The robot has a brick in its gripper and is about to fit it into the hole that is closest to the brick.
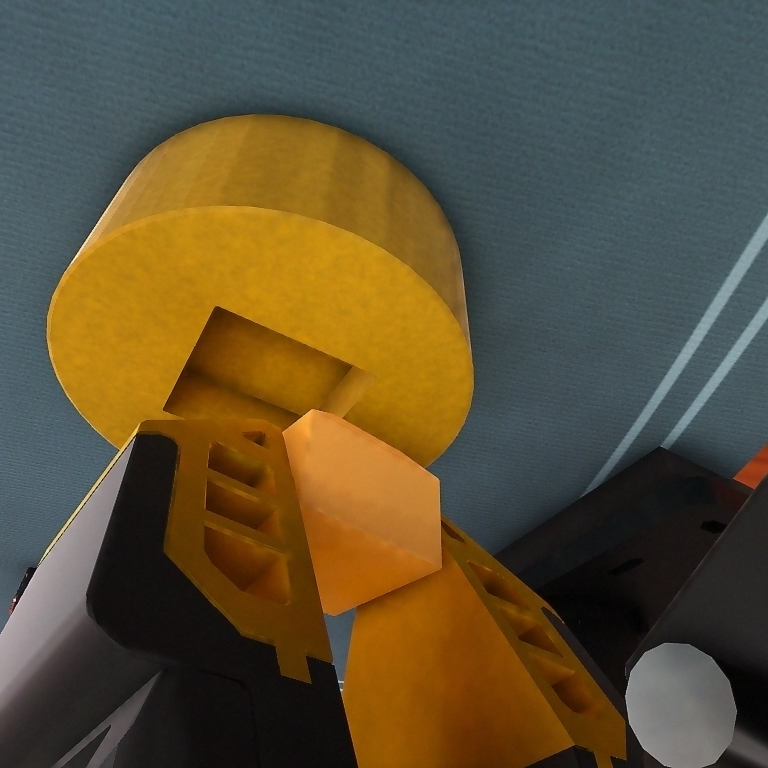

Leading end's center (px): [331, 460]
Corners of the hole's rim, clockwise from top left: [215, 305], [378, 376], [304, 461], [161, 410]
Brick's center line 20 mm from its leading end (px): [321, 547]
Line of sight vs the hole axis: 48.4 degrees
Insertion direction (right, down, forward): [0.02, -0.72, 0.69]
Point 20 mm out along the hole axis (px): [250, 465]
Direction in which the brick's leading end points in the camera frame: [0.04, -0.74, 0.68]
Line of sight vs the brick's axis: 55.1 degrees
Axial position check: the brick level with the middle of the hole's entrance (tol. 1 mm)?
No
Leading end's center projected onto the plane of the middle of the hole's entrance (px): [337, 404]
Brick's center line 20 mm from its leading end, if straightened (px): [322, 546]
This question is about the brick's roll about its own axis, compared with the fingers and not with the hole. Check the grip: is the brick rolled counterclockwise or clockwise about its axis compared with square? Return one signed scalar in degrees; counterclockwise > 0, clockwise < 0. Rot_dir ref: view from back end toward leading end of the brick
-2.7
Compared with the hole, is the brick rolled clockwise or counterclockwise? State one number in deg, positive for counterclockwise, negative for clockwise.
-10.4
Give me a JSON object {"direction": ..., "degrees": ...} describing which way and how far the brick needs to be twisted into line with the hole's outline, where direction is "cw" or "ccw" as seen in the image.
{"direction": "ccw", "degrees": 10.4}
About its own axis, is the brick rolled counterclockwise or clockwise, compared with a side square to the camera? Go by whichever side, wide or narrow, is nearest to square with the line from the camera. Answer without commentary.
Clockwise
